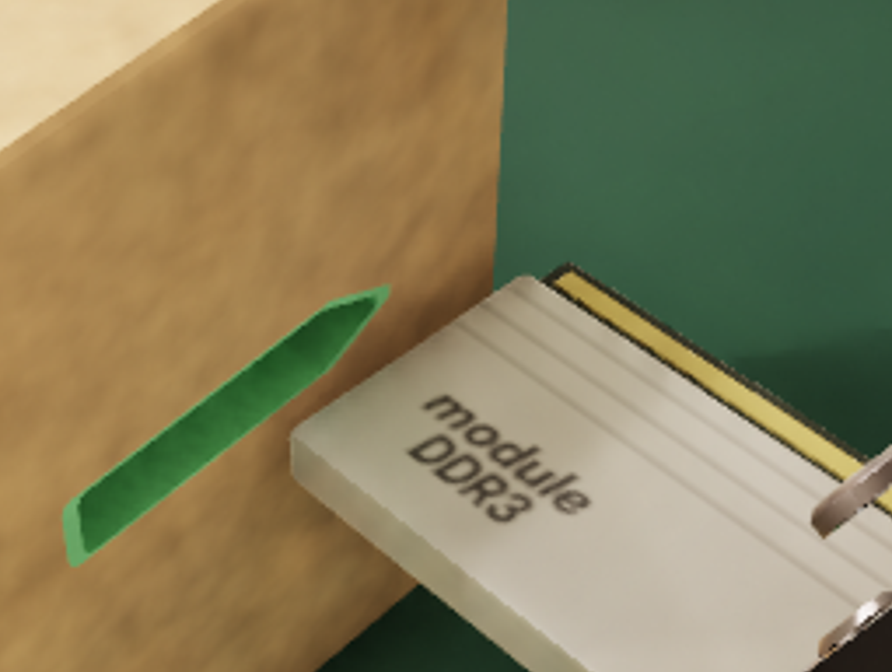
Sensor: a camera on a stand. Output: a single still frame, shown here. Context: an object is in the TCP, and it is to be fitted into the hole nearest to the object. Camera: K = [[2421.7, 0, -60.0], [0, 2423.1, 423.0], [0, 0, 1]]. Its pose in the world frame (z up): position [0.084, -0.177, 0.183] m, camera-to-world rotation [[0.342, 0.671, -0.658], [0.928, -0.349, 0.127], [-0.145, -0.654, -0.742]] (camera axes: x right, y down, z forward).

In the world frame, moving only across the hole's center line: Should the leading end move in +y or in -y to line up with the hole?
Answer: -y
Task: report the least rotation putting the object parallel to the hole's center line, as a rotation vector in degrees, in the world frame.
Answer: [-1, 2, 5]
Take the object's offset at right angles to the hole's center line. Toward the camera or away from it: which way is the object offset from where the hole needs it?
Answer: Away
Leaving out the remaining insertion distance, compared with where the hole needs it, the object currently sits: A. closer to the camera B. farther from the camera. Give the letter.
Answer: B
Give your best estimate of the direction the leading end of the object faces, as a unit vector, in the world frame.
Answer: [-0.96, -0.27, -0.03]
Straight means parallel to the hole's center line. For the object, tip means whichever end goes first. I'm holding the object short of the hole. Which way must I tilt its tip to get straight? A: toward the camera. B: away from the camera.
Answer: A
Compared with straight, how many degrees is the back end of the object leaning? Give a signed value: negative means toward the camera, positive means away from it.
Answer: -4°
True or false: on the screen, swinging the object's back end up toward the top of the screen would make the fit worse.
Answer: False
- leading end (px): (430, 357)
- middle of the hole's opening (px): (233, 411)
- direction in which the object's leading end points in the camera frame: [-0.58, -0.53, 0.62]
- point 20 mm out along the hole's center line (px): (433, 552)
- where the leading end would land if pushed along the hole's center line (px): (407, 342)
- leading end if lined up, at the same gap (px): (256, 427)
